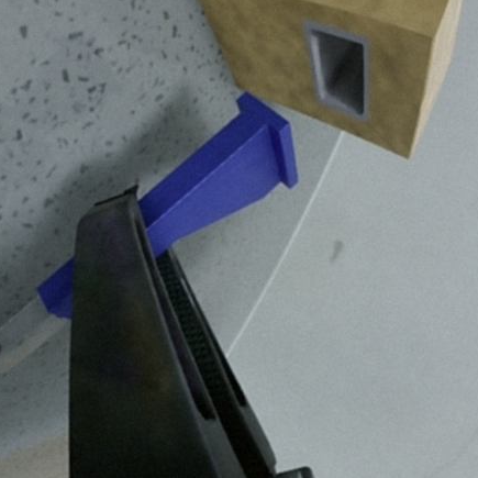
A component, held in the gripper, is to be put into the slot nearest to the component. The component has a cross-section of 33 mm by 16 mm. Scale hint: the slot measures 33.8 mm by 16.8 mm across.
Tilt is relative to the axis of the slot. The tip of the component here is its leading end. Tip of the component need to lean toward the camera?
No
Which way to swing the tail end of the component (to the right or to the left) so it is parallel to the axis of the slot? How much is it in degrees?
right, 13°
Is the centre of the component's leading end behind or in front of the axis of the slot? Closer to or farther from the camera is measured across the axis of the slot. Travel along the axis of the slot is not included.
behind
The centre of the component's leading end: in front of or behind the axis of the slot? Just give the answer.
behind
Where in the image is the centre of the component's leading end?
x=275, y=141
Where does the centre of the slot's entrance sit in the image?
x=339, y=75
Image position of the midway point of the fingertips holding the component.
x=129, y=224
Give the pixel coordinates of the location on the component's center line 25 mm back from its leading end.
x=210, y=200
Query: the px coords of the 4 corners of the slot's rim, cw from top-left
x=308, y=27, x=363, y=44, x=363, y=116, x=319, y=98
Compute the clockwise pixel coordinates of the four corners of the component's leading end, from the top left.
x=246, y=90, x=290, y=122, x=299, y=184, x=264, y=154
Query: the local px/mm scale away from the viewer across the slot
1.8
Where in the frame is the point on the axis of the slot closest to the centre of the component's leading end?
x=293, y=148
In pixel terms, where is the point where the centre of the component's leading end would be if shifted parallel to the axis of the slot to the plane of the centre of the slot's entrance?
x=321, y=70
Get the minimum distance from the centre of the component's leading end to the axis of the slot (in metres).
0.0062 m
